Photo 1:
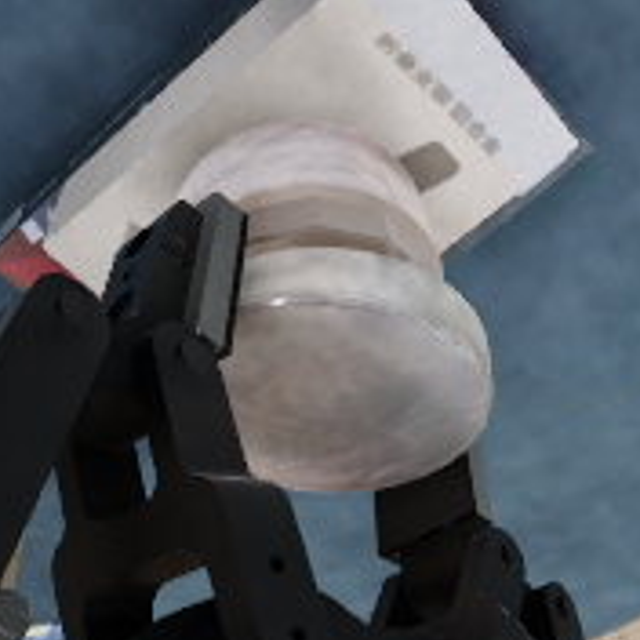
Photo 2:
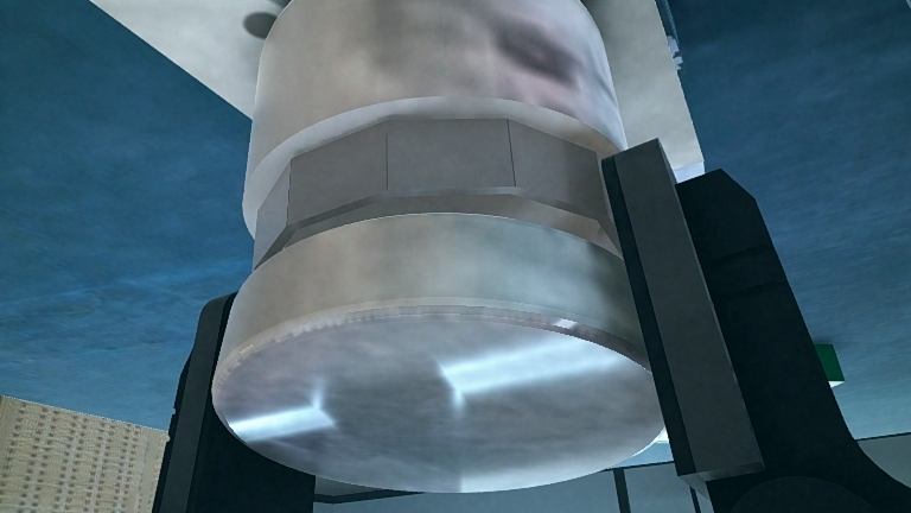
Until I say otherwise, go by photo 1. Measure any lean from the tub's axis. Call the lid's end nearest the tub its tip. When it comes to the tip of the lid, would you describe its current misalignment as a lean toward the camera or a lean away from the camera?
Toward

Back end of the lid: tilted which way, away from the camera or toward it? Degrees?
Away from the camera, 5°

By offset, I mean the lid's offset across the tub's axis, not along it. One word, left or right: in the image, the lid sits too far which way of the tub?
right

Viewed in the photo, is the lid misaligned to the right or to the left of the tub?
Right

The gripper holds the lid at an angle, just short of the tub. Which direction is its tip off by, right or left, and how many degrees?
Right, 8 degrees
